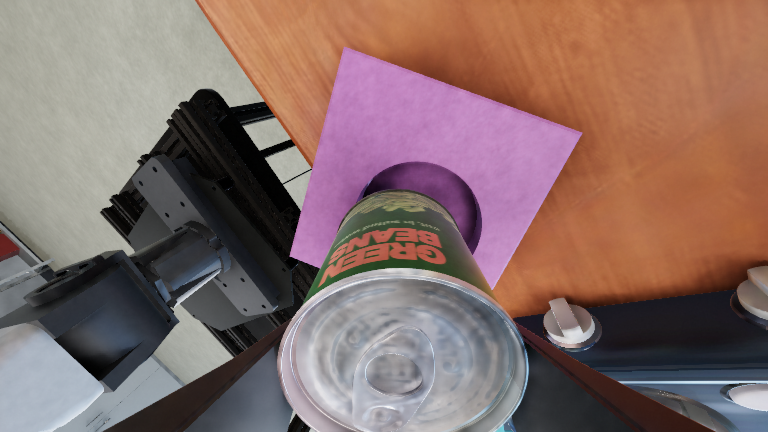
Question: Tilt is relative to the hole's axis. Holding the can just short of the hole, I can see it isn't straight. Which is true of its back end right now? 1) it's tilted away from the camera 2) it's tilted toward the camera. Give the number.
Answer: 1
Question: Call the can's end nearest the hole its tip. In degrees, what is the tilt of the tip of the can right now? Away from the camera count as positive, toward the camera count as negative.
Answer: -2°
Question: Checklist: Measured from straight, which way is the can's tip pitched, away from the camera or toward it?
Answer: The tip is pitched 2° toward the camera.
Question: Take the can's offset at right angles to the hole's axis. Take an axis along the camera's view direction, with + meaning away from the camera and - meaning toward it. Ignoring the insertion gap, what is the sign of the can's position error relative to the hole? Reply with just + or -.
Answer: +
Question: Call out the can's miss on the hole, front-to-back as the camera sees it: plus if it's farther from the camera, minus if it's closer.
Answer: +13 mm
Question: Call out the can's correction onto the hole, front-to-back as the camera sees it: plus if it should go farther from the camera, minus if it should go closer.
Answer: -13 mm
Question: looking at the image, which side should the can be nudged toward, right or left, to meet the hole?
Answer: right
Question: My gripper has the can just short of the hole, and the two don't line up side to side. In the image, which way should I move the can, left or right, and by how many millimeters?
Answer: Right, 7 mm
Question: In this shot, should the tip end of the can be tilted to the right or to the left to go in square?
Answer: It should be tilted to the right.
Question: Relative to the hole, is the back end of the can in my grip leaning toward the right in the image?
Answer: Yes
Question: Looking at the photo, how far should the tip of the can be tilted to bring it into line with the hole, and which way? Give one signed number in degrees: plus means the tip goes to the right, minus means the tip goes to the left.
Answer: 7°
